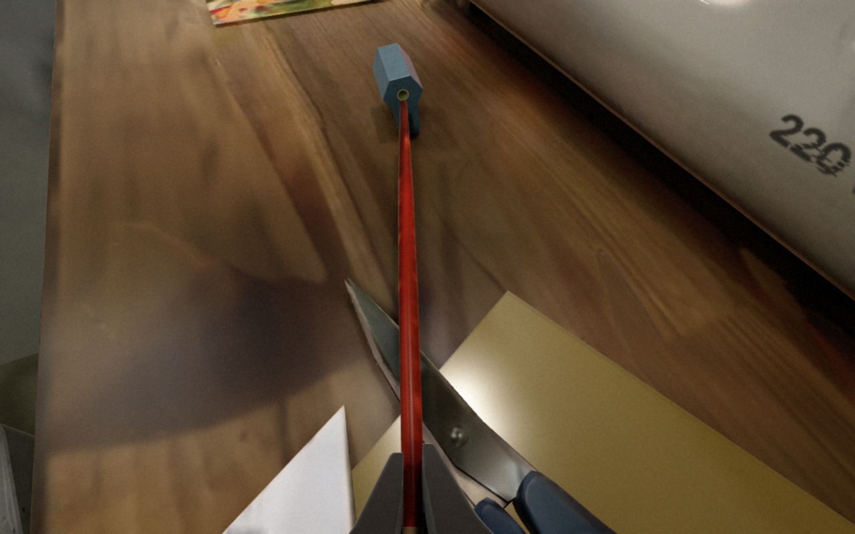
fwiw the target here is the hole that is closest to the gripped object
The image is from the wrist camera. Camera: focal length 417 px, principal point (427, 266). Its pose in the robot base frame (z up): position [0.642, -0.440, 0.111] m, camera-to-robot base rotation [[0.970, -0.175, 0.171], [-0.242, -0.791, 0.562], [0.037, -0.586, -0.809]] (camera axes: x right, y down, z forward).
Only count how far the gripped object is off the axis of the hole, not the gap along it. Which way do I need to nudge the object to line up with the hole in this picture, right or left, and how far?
Right, 1.1 mm

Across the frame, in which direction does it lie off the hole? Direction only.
left

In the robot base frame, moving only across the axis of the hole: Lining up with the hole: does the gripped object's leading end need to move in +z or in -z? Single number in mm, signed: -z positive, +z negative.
2.6

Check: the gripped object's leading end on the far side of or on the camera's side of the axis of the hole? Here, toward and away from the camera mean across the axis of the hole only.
Camera's side

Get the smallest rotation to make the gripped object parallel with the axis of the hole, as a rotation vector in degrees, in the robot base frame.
[-1, 0, 12]

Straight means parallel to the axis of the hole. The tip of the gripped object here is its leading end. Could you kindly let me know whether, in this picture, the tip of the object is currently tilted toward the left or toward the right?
The tip is tilted toward the right.

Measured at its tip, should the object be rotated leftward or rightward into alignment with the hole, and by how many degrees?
Leftward, 11°

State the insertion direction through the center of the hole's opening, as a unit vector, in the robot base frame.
[0.00, 1.00, 0.00]

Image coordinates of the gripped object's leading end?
(403, 102)

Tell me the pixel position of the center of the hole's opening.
(403, 95)

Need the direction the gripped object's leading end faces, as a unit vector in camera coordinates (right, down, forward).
[-0.04, -0.82, 0.58]

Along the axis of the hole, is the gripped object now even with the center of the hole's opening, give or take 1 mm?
No

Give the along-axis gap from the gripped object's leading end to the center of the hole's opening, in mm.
10.4 mm

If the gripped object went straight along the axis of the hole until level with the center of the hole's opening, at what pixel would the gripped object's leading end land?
(399, 90)

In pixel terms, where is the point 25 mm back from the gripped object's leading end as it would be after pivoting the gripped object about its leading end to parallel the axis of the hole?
(414, 133)
